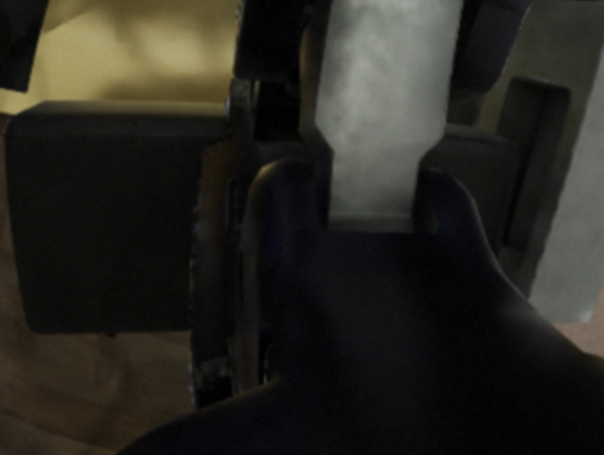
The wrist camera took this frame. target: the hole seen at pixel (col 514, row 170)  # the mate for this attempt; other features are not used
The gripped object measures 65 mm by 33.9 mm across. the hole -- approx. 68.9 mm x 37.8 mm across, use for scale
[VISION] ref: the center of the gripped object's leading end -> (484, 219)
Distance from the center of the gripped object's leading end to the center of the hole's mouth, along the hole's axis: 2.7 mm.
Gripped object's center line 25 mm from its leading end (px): (424, 217)
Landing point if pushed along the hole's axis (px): (490, 220)
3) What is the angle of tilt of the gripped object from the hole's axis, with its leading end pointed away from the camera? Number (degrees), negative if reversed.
0
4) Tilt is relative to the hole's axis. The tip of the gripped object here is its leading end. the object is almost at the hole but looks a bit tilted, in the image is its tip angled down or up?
its tip is angled up.
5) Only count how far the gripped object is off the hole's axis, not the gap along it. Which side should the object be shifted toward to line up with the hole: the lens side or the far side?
the lens side
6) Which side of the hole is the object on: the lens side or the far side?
the far side
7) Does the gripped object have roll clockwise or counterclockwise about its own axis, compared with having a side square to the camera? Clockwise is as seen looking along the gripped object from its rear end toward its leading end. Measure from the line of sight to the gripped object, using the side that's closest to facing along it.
Clockwise
